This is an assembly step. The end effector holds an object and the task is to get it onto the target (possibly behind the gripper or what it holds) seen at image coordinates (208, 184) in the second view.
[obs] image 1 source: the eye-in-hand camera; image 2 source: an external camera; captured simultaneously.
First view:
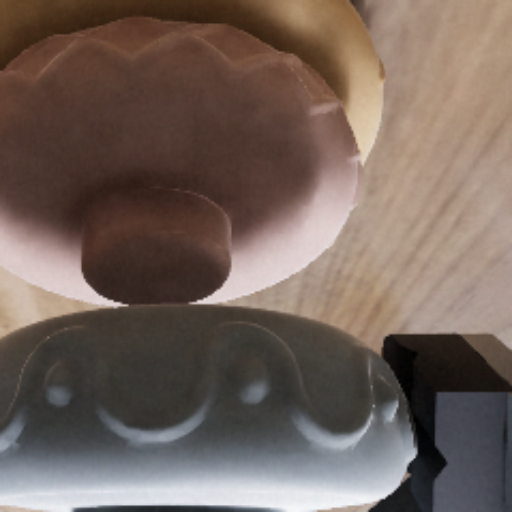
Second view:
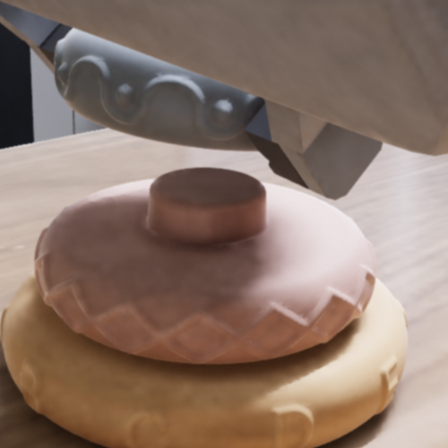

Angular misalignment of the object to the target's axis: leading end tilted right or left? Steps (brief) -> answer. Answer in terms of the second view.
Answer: Leading end at [193, 119]
10 mm back along its center line: [199, 73]
If it were straight, that would be at [194, 73]
The difference has a component of 5.0 px right
At about 4.73 px/mm, that's 5.0 / 4.73 = 1.1 mm
Its back end leans asin(1.1 / 10) = 6° that way, so its leading end points left
So: left
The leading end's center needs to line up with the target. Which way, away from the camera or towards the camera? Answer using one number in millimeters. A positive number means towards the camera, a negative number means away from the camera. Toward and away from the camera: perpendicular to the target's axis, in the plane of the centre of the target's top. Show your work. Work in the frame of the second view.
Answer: The second view: leading end at [193, 119], target at [208, 184]
The first view: leading end at [177, 359], target at [156, 277]
Let g be the gap along the axis, d the offset away from the second view's camera, and s the offset to the right in the second view
s ≈ -3.5 mm
In the second view it looks 13.9 mm out along the axis: 0.94 g + 0.34 d = 13.9
In the first view it looks 3.1 mm across the axis (right is positive): 0.79 d - 0.62 s = 3.1
Solving: g = 14.4 mm, d = 1.2 mm
So: +1.2
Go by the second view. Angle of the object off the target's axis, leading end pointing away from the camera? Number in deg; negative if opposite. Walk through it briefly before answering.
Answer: If it were straight, the object would be seen about 74° from end-on
It's seen about 77° from end-on
Its back end leans 77 - 74 = 3° away from the camera, so its leading end points towards the camera
So: -3
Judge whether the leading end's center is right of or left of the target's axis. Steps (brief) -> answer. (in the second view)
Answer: Leading end at [193, 119], target at [208, 184]
Gap along the axis ≈ 14.4 mm
Pushed straight on, it lands at [192, 182]
Its miss has a component of 15.9 px left
Scale that way ≈ 4.53 px/mm
Offset = 15.9 / 4.53 = 3.5 mm
So: left
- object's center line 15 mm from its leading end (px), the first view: [178, 482]
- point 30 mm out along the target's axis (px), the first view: [156, 489]
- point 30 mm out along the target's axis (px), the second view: [212, 48]
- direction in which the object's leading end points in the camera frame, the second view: [-0.14, 0.93, 0.34]
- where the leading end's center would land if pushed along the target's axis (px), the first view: [174, 270]
